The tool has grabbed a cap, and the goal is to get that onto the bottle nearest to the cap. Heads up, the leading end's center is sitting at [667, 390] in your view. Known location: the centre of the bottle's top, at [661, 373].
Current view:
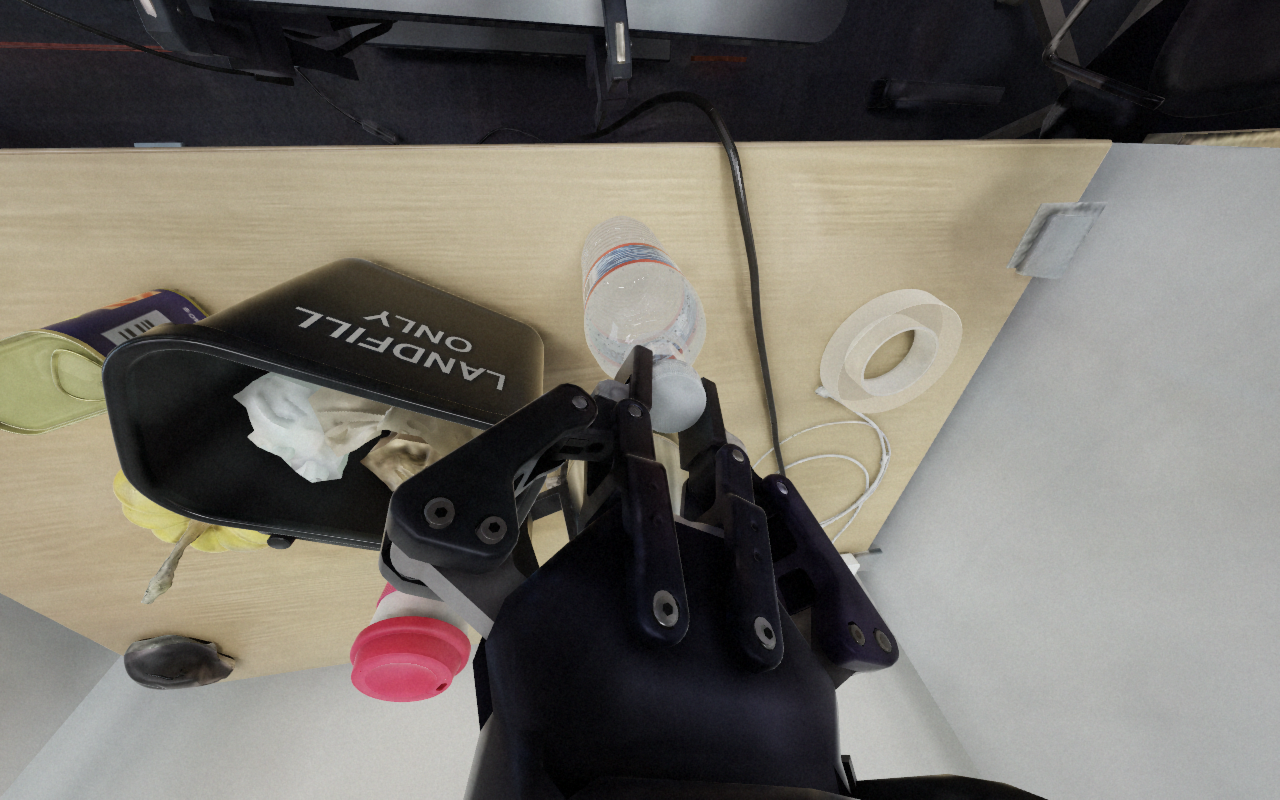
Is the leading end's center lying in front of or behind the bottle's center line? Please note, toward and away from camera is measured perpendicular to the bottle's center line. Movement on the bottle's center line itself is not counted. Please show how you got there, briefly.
Leading end at [667, 390], bottle at [661, 373]
Gap along the axis ≈ 10.9 mm
Pushed straight on, it lands at [662, 376]
Its miss has a component of 3.2 px away from the viewer
Scale that way ≈ 1.9 px/mm
Offset = 3.2 / 1.9 = 1.7 mm
Final answer: Behind
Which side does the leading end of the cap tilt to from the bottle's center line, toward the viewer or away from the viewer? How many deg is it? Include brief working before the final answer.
If it were straight, the cap would be seen about 36° from end-on
It's seen about 29° from end-on
Its back end leans 36 - 29 = 7° toward the viewer, so its leading end points away from the viewer
Final answer: 7° away
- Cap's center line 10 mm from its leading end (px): [671, 402]
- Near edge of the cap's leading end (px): [656, 360]
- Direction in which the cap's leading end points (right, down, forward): [-0.09, -0.47, 0.88]
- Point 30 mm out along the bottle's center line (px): [676, 416]
